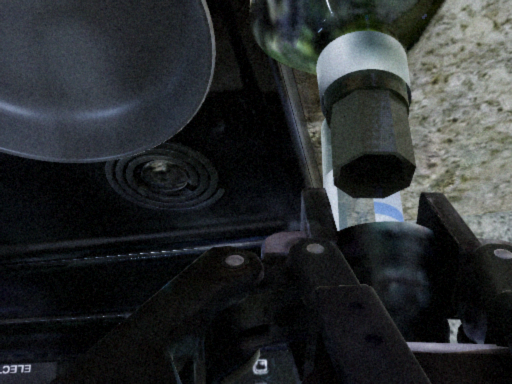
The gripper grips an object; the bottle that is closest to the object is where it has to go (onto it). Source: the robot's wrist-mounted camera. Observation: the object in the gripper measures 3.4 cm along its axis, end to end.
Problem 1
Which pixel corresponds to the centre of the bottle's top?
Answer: (373, 176)
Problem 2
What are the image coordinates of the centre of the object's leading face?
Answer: (380, 243)
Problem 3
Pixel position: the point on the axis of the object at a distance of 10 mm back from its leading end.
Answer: (383, 277)
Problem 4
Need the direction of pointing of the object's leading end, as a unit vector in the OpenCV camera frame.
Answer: [0.02, -0.89, 0.46]
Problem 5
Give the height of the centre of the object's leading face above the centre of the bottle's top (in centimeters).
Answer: 2.39
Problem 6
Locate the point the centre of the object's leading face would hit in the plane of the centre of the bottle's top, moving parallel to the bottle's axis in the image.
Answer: (373, 176)
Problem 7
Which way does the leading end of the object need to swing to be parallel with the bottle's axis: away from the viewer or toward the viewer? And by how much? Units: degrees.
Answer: 8 degrees away
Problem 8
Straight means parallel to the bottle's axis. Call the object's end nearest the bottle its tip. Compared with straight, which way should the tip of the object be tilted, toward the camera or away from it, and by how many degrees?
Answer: Away from the camera, 8°
